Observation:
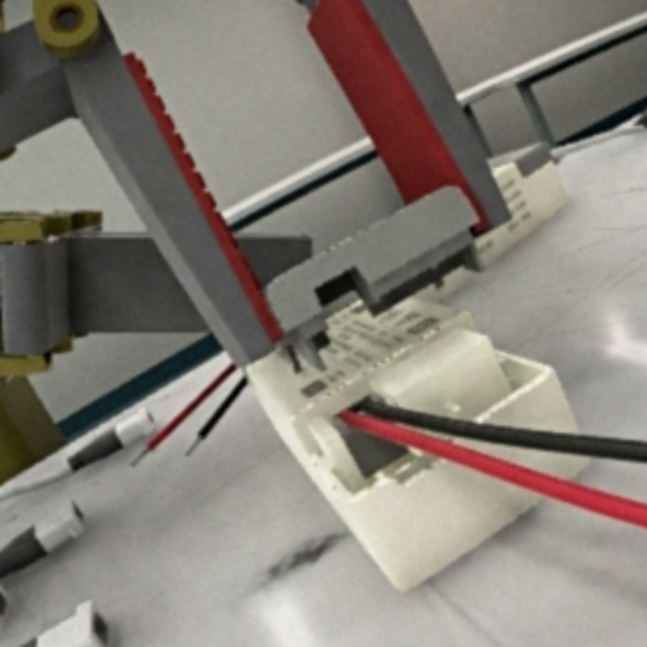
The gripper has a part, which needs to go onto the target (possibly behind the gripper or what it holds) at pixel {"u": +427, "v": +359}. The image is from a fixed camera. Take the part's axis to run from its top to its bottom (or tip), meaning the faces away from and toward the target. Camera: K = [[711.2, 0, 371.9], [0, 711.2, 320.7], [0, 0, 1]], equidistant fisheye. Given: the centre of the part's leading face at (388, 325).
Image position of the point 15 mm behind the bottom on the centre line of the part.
(349, 255)
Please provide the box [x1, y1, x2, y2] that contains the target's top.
[367, 326, 490, 396]
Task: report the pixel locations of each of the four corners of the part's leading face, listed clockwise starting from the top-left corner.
(296, 375), (442, 288), (488, 272), (321, 374)
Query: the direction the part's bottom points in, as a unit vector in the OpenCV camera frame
[0.49, 0.87, 0.07]
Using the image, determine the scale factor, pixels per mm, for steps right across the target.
5.7
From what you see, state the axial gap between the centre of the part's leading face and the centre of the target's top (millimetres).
6.3 mm
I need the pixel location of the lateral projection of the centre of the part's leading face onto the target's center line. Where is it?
(412, 328)
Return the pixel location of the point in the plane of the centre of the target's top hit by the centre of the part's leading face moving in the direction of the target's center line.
(403, 354)
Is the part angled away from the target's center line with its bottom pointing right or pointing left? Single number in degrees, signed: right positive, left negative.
3
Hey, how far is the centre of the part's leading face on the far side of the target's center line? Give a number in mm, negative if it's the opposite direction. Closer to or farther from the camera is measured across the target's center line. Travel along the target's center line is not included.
8.4
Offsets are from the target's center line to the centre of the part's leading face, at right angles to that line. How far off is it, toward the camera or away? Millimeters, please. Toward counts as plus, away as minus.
-8.4 mm
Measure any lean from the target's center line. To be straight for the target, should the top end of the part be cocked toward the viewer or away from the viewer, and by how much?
Toward the viewer, 10°
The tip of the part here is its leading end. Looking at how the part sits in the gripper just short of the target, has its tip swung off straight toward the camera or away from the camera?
Its tip has swung 10° toward the camera.
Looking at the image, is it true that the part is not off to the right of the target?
Yes
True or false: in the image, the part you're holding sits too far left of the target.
True
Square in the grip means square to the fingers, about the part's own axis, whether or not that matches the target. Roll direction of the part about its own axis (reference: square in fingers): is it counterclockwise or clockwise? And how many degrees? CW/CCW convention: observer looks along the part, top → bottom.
0°
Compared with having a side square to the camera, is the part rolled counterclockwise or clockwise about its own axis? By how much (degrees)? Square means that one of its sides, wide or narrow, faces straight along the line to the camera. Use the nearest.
Counterclockwise, 18°
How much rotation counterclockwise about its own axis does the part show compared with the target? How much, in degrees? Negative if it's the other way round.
4
